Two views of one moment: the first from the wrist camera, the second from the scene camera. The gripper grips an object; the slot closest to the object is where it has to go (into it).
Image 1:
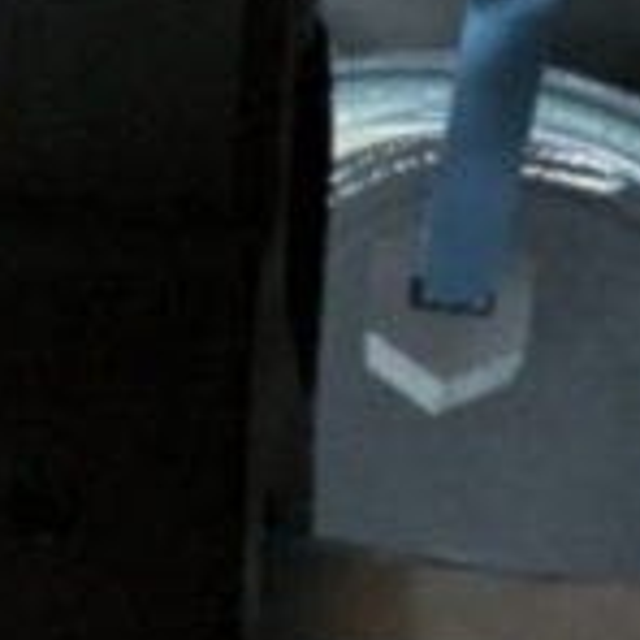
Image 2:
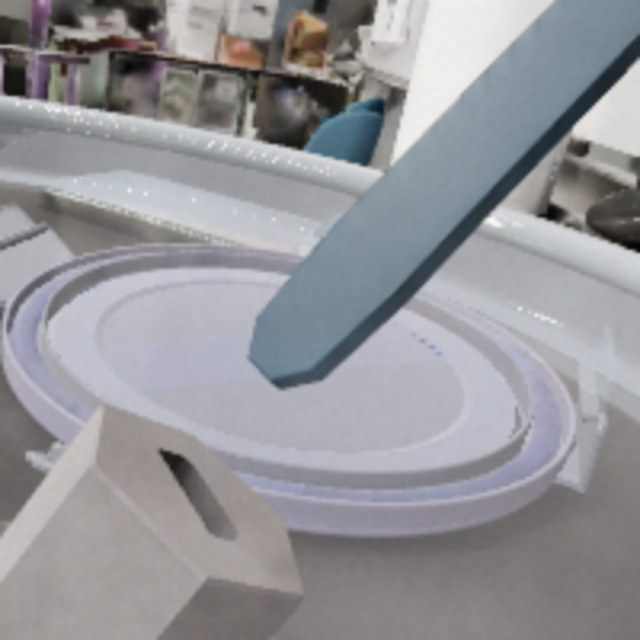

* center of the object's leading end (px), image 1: [455, 298]
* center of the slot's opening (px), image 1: [452, 294]
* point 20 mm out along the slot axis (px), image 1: [459, 264]
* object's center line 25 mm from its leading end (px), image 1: [466, 227]
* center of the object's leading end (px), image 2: [263, 374]
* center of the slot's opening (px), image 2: [199, 493]
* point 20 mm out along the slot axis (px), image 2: [324, 339]
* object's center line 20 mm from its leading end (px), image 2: [416, 217]
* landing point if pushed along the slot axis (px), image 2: [173, 486]
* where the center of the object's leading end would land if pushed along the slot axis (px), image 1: [450, 318]
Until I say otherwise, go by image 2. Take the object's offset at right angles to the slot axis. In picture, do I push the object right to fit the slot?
Yes
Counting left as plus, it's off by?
2.4 mm
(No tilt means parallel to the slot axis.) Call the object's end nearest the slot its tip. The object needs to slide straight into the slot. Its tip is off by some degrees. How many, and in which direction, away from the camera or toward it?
8 degrees, toward the camera.
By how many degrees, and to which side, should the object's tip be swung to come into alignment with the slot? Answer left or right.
6 degrees, right
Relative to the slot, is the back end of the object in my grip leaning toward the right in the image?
Yes
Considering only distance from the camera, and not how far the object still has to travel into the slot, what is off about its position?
It is too close to the camera
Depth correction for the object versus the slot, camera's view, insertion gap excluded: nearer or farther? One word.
farther
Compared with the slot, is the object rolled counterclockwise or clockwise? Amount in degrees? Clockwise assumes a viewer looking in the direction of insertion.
counterclockwise, 3 degrees
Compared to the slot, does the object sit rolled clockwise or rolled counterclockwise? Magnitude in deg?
counterclockwise, 3 degrees
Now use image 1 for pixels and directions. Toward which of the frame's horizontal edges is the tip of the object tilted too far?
Toward the bottom edge
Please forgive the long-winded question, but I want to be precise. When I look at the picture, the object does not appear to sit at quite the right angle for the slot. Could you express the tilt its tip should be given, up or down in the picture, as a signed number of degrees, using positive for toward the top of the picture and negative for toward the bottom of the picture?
+10°
